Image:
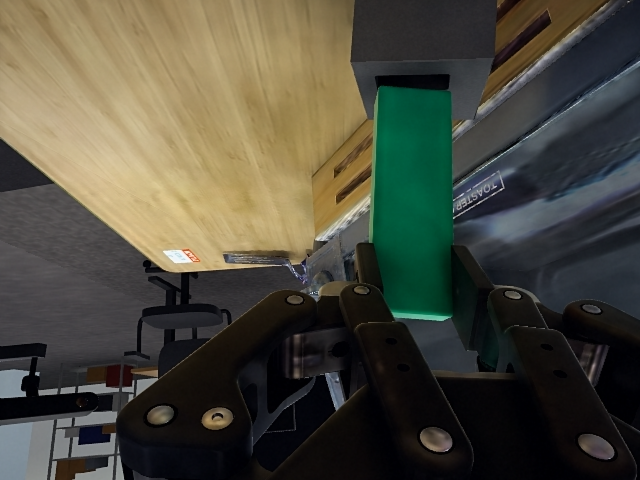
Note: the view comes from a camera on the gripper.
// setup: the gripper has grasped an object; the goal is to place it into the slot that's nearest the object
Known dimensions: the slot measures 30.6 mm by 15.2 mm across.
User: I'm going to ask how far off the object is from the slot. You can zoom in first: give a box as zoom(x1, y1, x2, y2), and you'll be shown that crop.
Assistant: zoom(240, 0, 630, 390)
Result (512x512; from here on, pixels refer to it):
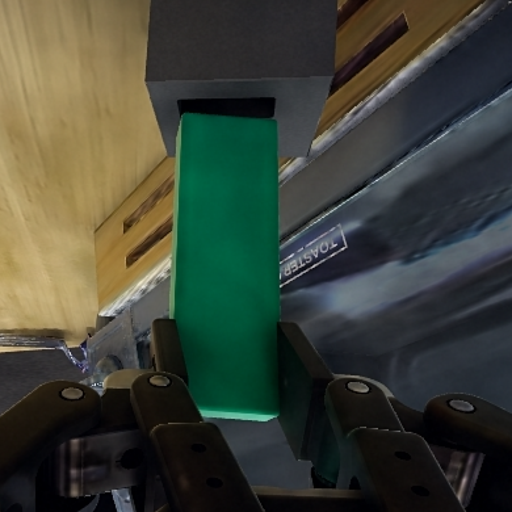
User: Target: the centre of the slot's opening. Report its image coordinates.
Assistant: x=226, y=108
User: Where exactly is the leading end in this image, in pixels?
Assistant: x=225, y=127
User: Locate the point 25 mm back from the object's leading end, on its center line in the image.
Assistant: x=224, y=198
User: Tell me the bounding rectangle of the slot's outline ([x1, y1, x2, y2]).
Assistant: [176, 97, 276, 119]
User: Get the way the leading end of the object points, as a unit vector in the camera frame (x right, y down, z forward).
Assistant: [0.07, -0.96, 0.29]
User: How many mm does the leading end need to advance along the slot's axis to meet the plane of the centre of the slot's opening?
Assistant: 7.8 mm
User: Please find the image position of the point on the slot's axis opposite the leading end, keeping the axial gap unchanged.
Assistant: x=224, y=132
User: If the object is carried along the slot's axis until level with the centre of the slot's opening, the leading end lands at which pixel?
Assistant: x=227, y=103
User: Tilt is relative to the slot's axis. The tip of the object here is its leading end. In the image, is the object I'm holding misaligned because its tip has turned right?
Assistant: No
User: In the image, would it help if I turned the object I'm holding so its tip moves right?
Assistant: Yes
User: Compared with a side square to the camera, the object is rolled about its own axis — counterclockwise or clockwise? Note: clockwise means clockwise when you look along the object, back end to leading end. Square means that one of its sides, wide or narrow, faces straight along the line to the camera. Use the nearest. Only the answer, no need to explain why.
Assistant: clockwise
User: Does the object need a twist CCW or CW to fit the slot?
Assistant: It needs a 13° twist CCW.
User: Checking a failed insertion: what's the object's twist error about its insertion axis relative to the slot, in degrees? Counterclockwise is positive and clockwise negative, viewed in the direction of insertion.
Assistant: -13°
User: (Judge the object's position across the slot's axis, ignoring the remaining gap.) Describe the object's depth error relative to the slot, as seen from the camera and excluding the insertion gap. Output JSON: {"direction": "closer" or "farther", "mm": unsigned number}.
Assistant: {"direction": "closer", "mm": 3.8}
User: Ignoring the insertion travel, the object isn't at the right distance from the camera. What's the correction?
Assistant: Move it farther from the camera.
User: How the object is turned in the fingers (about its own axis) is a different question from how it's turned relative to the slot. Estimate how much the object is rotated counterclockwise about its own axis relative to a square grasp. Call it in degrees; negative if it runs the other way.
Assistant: -2
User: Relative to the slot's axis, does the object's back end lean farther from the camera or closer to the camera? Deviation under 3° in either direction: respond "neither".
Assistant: closer
